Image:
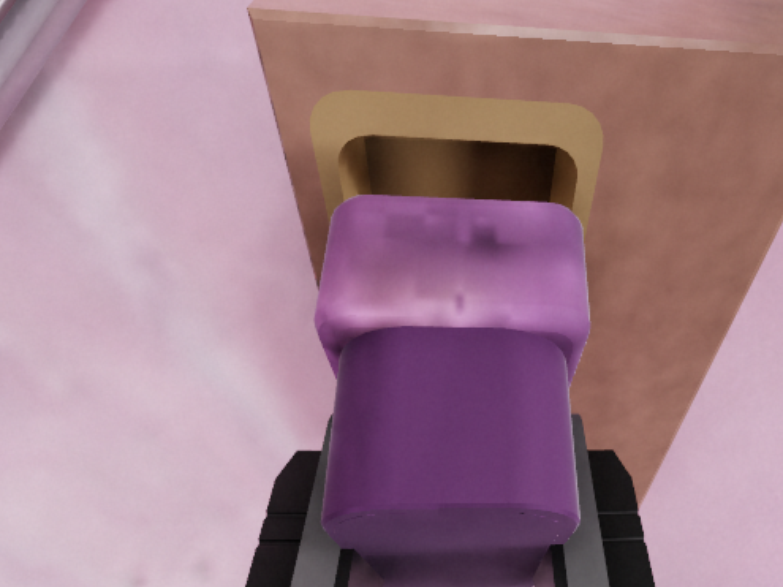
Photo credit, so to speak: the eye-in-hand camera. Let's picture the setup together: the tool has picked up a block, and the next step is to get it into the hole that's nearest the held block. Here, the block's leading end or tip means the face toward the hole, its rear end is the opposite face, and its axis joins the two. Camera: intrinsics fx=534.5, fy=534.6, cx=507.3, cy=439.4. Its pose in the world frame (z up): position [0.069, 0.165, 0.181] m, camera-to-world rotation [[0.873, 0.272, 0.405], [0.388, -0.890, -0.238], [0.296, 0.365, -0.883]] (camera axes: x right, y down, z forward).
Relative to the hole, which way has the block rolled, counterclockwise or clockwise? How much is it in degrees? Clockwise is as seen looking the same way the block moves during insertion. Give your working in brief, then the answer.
Across its leading end, its midline runs from (368, 337) to (549, 341)
Matched to the hole, that would run from (368, 337) to (549, 341)
So it's rolled about 0°
Answer: 0°
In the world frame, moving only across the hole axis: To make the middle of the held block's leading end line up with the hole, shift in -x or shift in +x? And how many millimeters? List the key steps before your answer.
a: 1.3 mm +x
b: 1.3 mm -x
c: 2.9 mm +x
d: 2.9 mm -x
Move right ≈ -0.1 mm, along [0.91, 0.35, 0.22]
Move away from the camera ≈ 3.4 mm, along [0.41, -0.77, -0.49]
x: -0.1 × 0.91 + 3.4 × 0.41 = 1.3 mm
Answer: a
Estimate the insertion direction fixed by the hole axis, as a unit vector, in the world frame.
[0.00, 0.54, -0.84]
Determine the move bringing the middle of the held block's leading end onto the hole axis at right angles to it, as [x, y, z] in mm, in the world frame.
[1.3, -2.6, -1.7]
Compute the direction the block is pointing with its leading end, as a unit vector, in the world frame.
[-0.11, 0.70, -0.70]
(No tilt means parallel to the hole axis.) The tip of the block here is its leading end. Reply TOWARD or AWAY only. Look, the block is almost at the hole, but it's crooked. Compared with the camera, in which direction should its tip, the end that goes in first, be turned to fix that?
AWAY
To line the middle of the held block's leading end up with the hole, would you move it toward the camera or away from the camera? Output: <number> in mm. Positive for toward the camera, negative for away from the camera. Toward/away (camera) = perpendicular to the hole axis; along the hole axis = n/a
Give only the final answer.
-3.4
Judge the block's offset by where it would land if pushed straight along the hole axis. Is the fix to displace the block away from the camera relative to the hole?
Yes
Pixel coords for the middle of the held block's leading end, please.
(460, 339)
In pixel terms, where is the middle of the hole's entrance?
(460, 322)
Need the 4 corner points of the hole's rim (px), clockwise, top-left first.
(331, 132), (582, 146), (534, 432), (385, 430)
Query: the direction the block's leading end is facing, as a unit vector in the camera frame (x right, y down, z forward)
[-0.03, -0.91, 0.41]
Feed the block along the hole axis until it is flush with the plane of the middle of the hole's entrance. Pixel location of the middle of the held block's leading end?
(460, 308)
